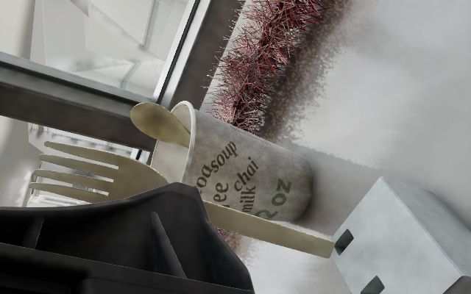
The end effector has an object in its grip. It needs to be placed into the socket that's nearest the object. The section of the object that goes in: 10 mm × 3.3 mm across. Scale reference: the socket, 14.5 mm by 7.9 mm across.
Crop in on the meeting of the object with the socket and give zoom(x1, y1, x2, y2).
zoom(250, 184, 360, 294)
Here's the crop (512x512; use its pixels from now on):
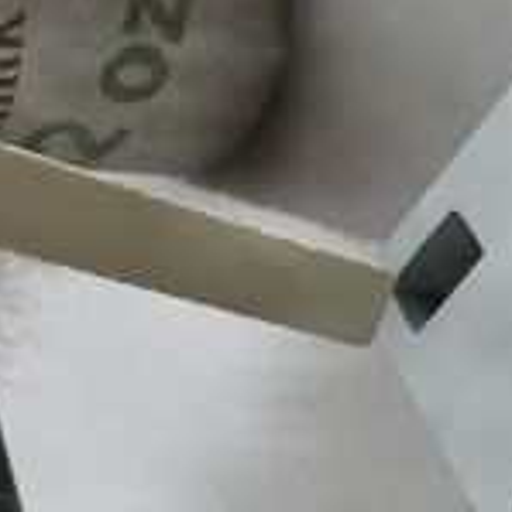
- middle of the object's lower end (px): (377, 307)
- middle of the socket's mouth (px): (435, 270)
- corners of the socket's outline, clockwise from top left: (454, 203), (486, 253), (415, 336), (387, 286)
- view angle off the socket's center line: 47°
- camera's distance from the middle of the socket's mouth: 23.0 cm
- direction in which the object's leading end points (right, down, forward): [0.87, 0.33, 0.36]
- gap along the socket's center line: 8.0 mm
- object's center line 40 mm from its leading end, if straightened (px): (88, 256)
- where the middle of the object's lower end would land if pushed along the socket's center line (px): (428, 316)
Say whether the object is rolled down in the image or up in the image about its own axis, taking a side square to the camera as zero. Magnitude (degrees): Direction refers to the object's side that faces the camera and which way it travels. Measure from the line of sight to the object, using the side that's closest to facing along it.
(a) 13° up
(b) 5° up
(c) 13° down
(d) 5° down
c
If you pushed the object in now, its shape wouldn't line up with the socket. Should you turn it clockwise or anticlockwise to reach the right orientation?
Turn it clockwise.
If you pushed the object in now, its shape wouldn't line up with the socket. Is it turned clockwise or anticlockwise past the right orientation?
It's turned anticlockwise past it.
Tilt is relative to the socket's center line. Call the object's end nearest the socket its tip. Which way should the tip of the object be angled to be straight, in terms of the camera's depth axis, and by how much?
Away from the camera, 3°
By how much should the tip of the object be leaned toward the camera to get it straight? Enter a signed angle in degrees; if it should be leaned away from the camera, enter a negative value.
-3°
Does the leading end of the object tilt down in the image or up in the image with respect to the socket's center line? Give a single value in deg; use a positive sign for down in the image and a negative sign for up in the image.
5
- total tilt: 6°
